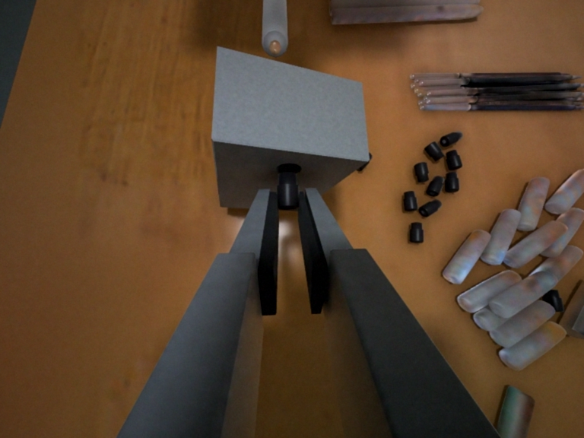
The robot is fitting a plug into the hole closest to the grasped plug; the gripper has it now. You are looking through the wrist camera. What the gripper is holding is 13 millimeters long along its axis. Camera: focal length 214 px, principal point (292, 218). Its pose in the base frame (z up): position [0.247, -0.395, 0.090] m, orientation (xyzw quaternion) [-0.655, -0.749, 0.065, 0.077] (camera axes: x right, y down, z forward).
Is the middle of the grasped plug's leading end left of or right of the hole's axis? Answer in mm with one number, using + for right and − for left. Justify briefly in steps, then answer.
Leading end at (287, 174), hole at (288, 169)
Gap along the axis ≈ 1.9 mm
Pushed straight in, it lands at (287, 169)
Its miss has a component of 1.5 px left
Scale that way ≈ 2.75 px/mm
Offset = 1.5 / 2.75 = 0.5 mm
=> -0.5
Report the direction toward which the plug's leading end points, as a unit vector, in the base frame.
[-0.98, -0.16, 0.11]
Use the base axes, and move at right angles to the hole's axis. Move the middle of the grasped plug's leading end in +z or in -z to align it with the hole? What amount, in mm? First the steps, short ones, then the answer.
Move right ≈ 0.5 mm, along [-0.15, 0.99, 0.02]
Move away from the camera ≈ -0.5 mm, along [0.00, 0.02, -1.00]
z: 0.5 × 0.02 + -0.5 × -1.0 = 0.5 mm
=> 0.5 mm +z
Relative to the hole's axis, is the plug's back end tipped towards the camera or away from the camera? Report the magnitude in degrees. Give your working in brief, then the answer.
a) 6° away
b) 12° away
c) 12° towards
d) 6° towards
Leading end at (287, 174)
10 mm back along its center line: (288, 201)
If it were straight, that would be at (287, 201)
The difference has a component of 0.8 px away from the camera
At about 0.78 px/mm, that's 0.8 / 0.78 = 1.0 mm
Its back end leans asin(1.0 / 10) = 6° that way, so its leading end points towards the camera
=> a
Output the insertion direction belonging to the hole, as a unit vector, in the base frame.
[-0.99, -0.15, 0.00]
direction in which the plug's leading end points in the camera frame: [-0.02, -1.00, 0.09]
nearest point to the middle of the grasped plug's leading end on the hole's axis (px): (288, 174)
